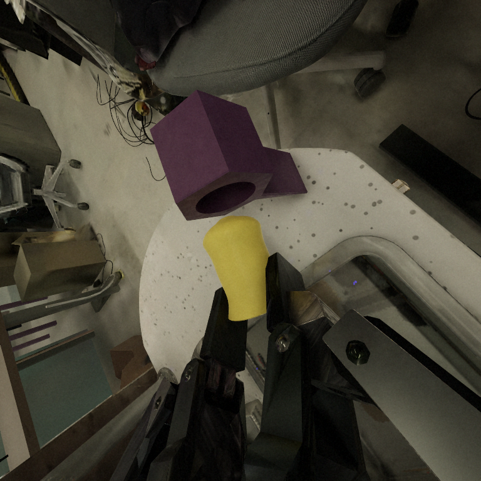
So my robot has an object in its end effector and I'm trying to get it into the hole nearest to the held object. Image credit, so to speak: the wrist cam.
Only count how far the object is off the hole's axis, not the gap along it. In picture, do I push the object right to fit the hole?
Yes
